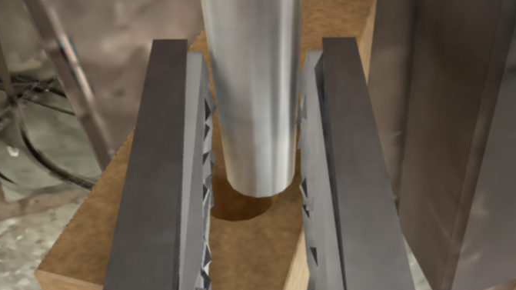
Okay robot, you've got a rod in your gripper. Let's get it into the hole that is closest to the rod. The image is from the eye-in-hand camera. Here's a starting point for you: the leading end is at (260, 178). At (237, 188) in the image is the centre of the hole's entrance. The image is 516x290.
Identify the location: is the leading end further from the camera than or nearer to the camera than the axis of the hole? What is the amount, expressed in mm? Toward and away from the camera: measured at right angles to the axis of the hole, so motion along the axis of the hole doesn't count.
Nearer, 5.7 mm
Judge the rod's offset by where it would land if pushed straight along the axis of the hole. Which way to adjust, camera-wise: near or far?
Far.
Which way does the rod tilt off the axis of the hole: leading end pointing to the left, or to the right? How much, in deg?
Left, 1°
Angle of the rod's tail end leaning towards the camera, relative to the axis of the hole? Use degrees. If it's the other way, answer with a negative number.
0
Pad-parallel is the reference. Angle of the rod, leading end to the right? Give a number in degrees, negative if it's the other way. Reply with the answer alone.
2
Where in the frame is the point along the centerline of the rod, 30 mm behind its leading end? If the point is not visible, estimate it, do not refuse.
(252, 18)
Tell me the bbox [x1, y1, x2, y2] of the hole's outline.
[196, 159, 279, 221]
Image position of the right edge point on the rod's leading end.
(294, 175)
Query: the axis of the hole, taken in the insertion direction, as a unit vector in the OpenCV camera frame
[0.03, 0.72, 0.69]
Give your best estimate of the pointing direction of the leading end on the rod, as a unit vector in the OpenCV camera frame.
[0.02, 0.73, 0.69]
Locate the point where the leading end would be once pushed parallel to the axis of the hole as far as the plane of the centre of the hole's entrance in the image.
(262, 210)
